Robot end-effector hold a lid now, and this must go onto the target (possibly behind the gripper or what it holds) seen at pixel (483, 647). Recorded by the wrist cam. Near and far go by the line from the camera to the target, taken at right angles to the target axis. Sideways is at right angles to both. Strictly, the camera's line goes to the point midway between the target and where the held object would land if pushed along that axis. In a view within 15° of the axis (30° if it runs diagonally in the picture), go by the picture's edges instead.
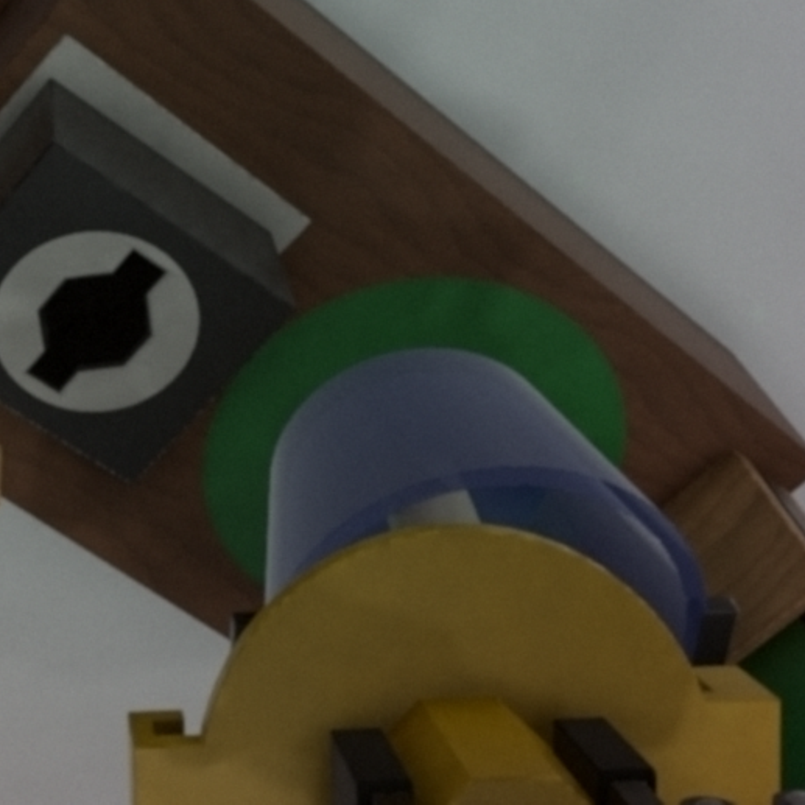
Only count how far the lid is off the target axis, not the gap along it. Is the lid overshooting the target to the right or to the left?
left

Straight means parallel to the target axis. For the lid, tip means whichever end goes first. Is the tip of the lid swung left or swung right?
It's swung left.

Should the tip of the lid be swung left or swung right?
It should be swung right.

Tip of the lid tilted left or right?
Left

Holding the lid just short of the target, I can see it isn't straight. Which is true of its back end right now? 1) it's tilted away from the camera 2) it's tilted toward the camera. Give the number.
2

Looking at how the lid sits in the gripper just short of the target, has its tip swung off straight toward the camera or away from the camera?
Its tip has swung 21.4° away from the camera.
